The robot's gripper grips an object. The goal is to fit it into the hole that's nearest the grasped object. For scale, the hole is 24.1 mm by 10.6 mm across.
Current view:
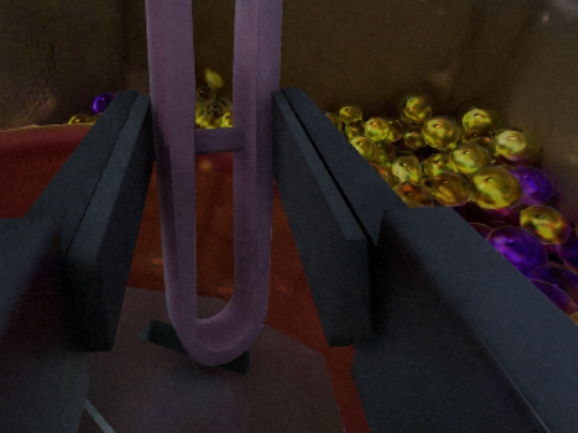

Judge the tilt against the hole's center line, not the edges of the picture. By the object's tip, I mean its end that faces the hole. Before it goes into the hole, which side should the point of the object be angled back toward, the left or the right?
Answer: It should be angled back toward the left.

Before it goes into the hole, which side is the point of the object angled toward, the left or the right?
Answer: It's angled toward the right.

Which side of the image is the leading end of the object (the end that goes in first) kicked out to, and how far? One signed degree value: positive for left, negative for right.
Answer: -12°

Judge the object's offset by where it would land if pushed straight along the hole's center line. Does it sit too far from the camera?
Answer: No.

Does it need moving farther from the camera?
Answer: Yes.

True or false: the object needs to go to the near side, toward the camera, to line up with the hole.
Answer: False

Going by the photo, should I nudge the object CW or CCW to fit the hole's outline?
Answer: Nudge it 36° CW.

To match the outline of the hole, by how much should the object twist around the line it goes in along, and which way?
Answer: Clockwise, 36°.

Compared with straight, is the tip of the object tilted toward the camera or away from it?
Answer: The tip is tilted 16° away from the camera.

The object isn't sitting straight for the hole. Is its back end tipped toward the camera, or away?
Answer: Toward

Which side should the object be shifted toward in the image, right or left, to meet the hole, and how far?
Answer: Left, 5 mm

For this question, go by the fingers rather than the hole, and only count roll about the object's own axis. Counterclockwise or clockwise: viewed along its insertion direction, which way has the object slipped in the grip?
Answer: It has slipped counterclockwise in the grip.

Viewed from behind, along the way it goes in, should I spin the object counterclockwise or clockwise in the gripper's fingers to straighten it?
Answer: clockwise

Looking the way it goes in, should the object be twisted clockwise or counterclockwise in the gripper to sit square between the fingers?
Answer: It should be twisted clockwise in the gripper.
